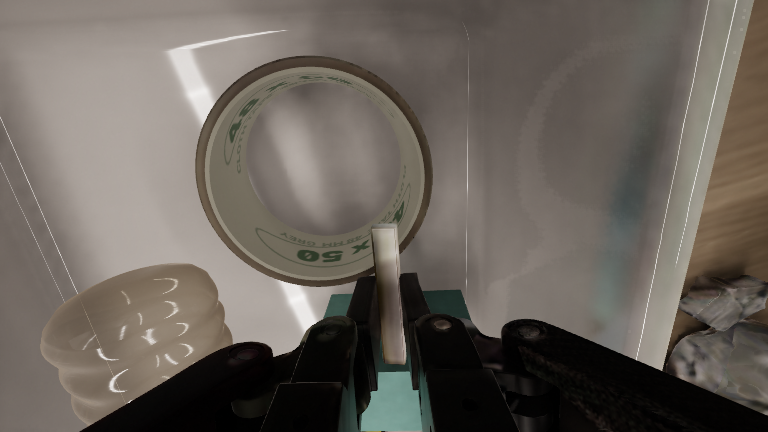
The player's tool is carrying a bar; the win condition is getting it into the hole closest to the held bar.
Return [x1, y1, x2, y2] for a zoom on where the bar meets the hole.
[320, 280, 440, 400]
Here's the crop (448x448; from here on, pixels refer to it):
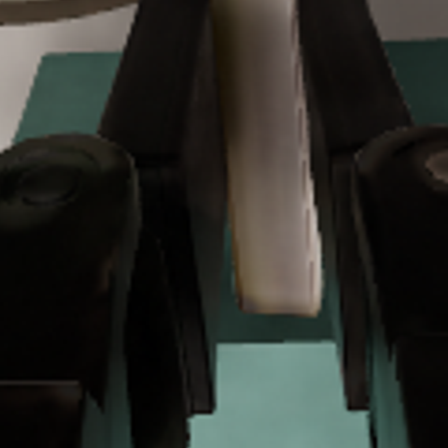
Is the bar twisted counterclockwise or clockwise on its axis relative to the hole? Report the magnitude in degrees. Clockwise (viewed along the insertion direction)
clockwise, 6.5°
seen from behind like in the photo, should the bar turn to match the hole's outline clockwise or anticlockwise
anticlockwise
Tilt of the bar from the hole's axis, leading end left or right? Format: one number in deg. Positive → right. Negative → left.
0.6
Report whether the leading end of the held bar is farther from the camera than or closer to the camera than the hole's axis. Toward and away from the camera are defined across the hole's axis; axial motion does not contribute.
closer
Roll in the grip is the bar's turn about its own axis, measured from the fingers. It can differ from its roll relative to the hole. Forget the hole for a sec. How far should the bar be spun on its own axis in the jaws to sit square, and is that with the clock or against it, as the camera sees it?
8.3 degrees against the clock
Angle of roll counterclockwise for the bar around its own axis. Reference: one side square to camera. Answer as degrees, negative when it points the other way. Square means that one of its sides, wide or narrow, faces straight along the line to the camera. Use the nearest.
-10.4
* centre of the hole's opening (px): [277, 276]
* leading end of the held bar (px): [280, 299]
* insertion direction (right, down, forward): [0.07, 0.94, 0.32]
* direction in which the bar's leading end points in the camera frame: [0.08, 0.94, 0.33]
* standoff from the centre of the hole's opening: 2 mm
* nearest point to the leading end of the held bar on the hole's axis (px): [276, 259]
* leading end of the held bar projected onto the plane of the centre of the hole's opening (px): [281, 317]
